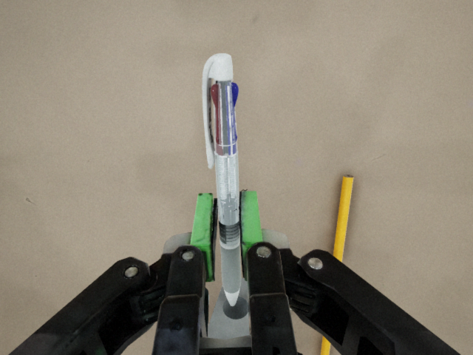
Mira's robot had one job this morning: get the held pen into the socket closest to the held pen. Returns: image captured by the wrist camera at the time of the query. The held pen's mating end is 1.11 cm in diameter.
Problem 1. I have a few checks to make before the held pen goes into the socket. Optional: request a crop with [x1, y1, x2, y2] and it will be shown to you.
[170, 240, 270, 340]
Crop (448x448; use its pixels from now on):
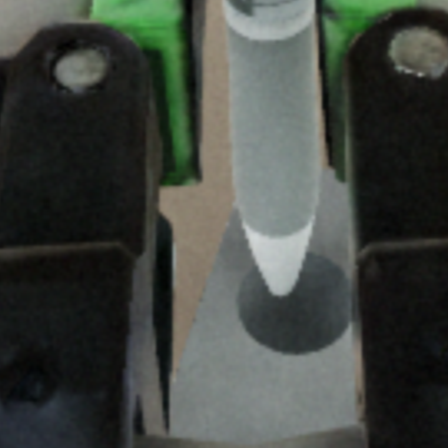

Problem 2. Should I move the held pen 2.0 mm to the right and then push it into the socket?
Yes. It's already straight, so go ahead.
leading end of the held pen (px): (281, 286)
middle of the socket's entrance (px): (296, 300)
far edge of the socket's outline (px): (295, 250)
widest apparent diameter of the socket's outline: 118 px
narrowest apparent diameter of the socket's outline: 103 px
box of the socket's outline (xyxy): [237, 251, 355, 354]
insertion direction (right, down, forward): [0.00, 0.85, 0.52]
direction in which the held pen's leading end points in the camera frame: [0.02, 0.85, 0.52]
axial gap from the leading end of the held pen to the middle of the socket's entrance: 1.0 mm
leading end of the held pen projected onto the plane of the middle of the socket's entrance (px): (281, 290)
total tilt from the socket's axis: 0.9 degrees
